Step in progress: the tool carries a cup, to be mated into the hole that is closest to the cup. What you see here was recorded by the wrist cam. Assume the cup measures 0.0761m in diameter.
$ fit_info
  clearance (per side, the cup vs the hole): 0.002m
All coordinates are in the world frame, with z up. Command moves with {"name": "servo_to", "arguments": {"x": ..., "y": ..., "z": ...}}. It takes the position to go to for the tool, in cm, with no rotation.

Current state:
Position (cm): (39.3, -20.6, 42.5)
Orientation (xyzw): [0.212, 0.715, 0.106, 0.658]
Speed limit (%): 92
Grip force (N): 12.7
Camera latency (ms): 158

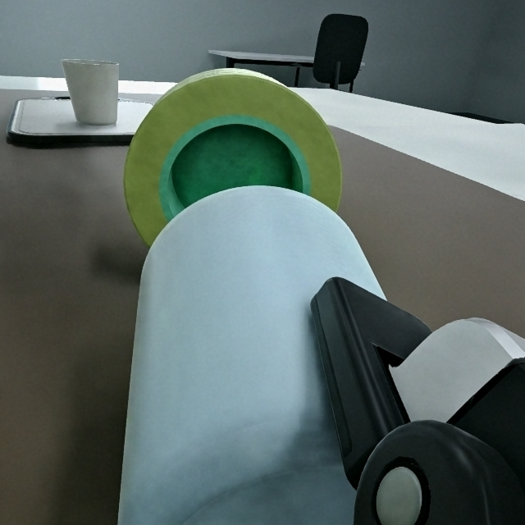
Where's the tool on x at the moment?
39.3 cm
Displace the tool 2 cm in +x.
{"name": "servo_to", "arguments": {"x": 41.3, "y": -20.6, "z": 42.5}}
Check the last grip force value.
12.7 N
